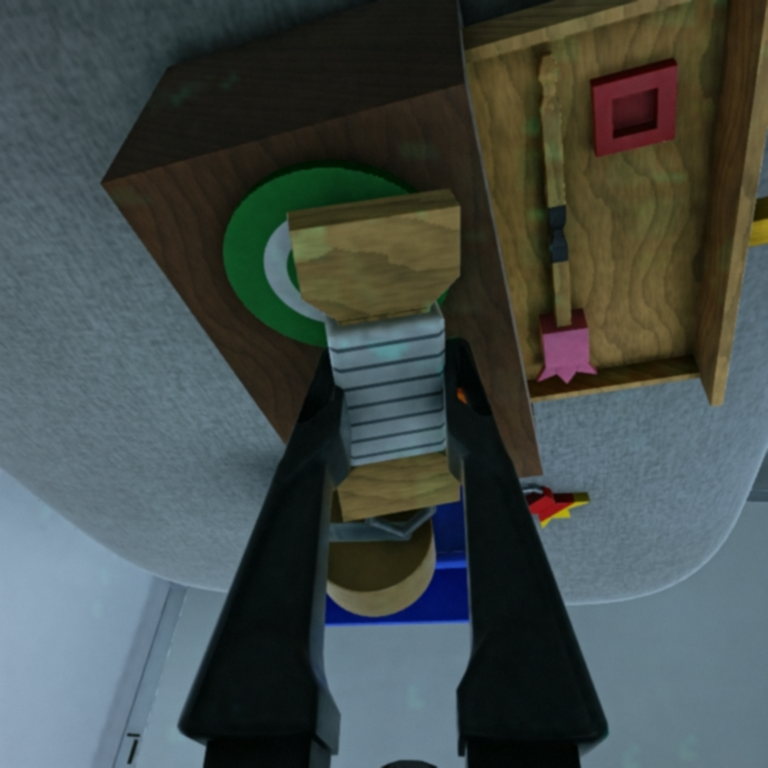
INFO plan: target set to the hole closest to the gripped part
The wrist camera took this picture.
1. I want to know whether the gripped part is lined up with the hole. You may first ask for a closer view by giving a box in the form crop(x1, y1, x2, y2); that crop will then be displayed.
crop(240, 350, 550, 660)
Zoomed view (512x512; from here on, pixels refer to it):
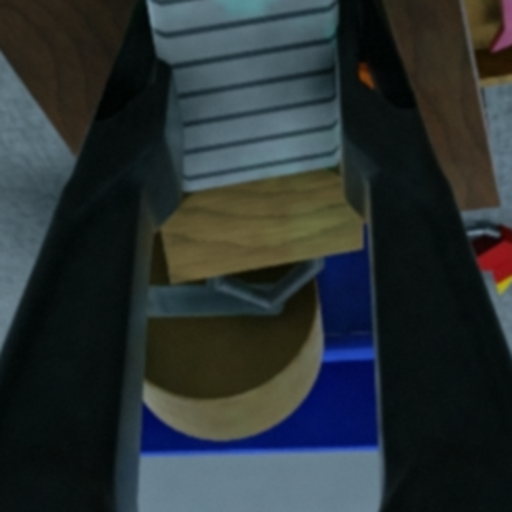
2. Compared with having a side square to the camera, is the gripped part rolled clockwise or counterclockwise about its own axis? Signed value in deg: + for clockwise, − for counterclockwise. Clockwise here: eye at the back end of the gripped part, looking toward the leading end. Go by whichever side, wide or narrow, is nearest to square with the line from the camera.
-6
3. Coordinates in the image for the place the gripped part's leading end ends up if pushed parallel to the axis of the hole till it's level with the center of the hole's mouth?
(269, 311)
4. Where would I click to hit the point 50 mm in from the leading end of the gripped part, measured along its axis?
(247, 82)
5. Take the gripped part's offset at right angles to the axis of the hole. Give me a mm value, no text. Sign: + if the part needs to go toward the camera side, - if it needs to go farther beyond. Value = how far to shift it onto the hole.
-4.6
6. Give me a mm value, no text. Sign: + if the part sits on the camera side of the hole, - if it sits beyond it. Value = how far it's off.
4.6
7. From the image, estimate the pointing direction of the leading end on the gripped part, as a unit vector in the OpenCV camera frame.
[0.08, 0.76, 0.65]
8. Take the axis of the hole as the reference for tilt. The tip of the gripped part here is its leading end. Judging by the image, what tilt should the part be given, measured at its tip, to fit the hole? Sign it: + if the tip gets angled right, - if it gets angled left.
4°
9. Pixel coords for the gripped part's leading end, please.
(269, 307)
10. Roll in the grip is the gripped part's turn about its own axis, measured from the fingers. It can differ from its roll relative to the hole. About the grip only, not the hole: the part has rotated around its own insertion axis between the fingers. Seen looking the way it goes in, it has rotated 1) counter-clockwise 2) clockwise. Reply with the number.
1
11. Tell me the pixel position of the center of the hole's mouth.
(213, 299)
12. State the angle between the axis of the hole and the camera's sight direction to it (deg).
28°
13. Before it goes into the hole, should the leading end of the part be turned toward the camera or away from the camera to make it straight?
away
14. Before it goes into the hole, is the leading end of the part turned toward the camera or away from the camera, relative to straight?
toward
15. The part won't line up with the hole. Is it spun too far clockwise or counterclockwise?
It's spun 13° too far counterclockwise.
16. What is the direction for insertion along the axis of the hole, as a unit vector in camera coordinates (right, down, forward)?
[0.11, 0.64, 0.76]
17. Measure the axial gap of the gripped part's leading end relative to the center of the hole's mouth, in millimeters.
1.4 mm
